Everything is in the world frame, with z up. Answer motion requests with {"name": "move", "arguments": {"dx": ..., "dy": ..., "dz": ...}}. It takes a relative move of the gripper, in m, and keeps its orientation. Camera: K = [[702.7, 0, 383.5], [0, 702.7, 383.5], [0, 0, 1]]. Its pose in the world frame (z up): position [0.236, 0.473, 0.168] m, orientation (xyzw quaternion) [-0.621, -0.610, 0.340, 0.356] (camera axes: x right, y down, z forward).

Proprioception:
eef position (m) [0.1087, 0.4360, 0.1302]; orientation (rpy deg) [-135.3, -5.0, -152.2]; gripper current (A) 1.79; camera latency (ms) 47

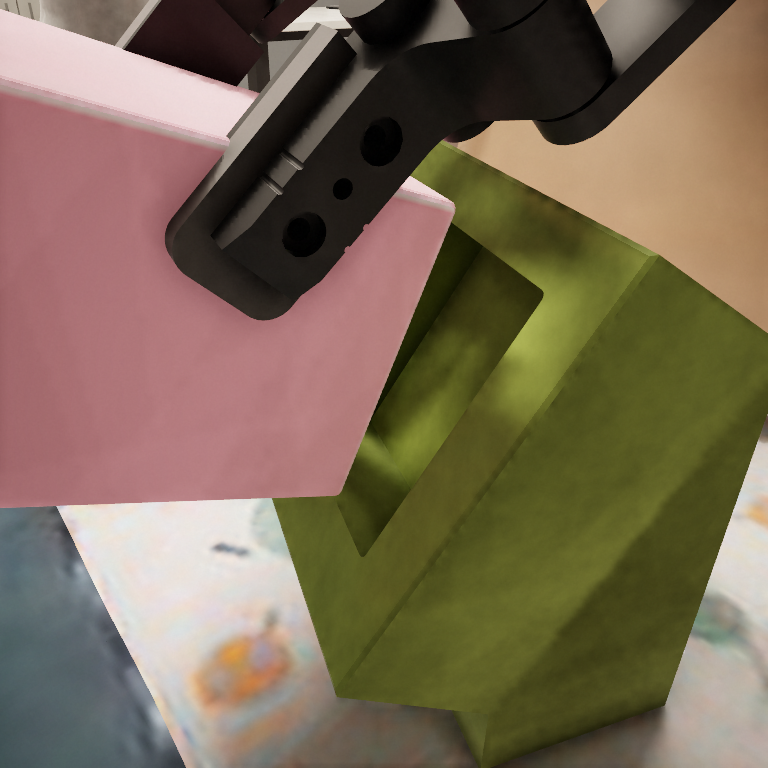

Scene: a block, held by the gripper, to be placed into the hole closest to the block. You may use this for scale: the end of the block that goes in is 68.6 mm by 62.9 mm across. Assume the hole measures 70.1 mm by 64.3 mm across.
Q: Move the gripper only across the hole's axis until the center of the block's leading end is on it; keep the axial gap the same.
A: {"name": "move", "arguments": {"dx": 0.0066, "dy": -0.0010, "dz": -0.0046}}

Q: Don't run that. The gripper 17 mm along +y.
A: {"name": "move", "arguments": {"dx": 0.0000, "dy": 0.0170, "dz": 0.0000}}
